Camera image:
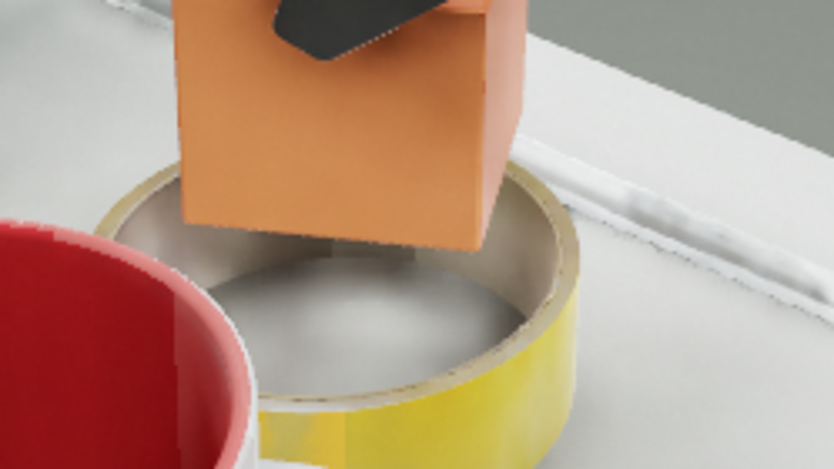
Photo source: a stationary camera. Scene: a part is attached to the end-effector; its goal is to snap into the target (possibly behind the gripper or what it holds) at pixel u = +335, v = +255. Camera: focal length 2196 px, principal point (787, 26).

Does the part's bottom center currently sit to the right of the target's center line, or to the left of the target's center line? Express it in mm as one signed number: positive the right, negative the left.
+4.9

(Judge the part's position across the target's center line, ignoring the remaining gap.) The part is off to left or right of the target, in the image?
Right

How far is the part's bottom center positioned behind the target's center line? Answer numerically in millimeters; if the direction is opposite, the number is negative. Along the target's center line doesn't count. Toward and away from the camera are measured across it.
+14.6

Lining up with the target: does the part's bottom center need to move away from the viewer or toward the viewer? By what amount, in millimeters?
14.6 mm toward
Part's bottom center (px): (362, 164)
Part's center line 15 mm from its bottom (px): (361, 94)
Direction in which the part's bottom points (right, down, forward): [-0.09, 0.88, 0.47]
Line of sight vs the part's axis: 58°
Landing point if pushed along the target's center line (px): (362, 209)
